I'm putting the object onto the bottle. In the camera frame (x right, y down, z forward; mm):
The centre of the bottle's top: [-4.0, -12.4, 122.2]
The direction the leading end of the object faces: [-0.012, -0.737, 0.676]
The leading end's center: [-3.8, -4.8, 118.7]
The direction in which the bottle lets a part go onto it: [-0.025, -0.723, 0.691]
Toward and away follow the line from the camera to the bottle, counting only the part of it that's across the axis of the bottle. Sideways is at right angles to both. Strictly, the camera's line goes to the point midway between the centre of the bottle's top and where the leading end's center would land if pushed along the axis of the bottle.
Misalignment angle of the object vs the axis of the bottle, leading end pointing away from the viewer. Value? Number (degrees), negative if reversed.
-1

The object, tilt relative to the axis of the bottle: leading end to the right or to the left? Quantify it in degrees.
1 deg right

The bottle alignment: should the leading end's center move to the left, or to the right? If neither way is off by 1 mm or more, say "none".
none

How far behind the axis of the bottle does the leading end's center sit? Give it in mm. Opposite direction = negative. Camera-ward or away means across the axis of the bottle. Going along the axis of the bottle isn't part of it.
2.8
